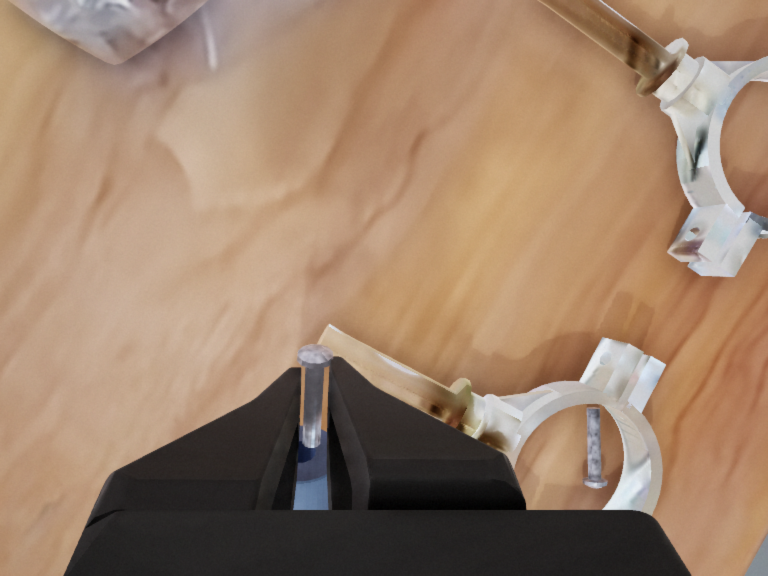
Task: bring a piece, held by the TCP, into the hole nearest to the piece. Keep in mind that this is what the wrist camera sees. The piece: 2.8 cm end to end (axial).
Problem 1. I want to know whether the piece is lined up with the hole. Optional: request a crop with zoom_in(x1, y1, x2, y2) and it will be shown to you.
zoom_in(170, 310, 380, 520)
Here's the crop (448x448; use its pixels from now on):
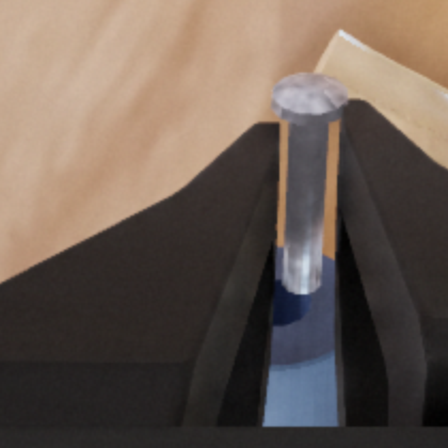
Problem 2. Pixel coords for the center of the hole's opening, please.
(275,302)
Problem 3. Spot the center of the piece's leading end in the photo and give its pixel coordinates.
(301,281)
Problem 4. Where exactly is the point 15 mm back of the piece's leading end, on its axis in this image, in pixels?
(306,178)
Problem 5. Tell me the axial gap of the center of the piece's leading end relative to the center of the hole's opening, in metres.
0.0070
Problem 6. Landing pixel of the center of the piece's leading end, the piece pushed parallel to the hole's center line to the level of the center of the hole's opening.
(299,328)
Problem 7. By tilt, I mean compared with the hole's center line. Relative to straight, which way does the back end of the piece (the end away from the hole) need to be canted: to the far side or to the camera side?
Far side
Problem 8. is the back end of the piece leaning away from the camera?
no
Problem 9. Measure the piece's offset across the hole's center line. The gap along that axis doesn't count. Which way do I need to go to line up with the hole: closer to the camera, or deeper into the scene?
Deeper into the scene.
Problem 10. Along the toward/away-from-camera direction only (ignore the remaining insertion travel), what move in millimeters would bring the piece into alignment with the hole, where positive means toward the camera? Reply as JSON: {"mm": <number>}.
{"mm": -4.8}
